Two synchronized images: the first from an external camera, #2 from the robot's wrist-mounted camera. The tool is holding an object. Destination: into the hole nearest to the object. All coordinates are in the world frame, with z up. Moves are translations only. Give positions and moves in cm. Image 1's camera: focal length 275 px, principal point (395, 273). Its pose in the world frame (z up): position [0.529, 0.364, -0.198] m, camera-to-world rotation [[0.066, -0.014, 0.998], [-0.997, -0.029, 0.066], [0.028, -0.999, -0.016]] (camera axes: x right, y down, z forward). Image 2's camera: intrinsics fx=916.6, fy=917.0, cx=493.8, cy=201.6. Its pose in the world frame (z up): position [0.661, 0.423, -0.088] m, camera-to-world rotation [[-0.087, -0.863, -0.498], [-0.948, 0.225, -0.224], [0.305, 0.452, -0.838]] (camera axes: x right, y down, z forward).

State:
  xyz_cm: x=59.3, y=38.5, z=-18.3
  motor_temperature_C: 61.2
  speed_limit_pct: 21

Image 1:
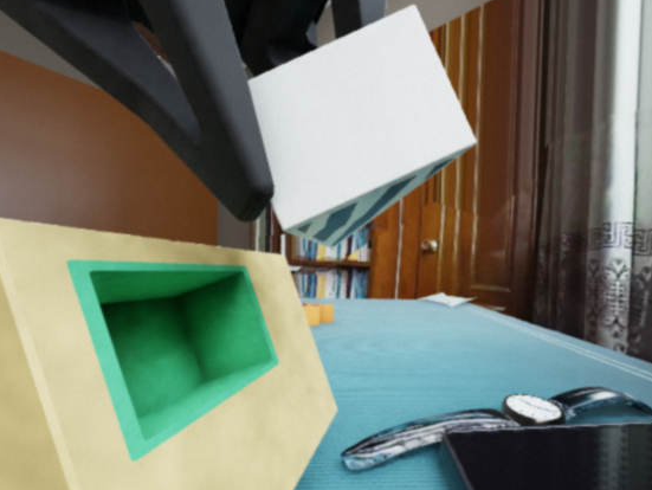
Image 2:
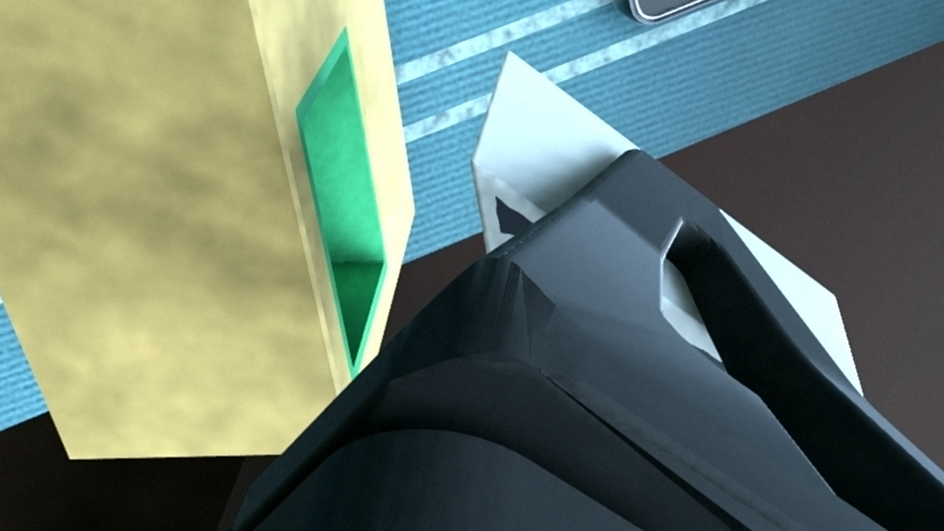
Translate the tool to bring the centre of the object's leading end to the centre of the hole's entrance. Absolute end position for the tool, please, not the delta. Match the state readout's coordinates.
x=58.5, y=40.1, z=-21.8
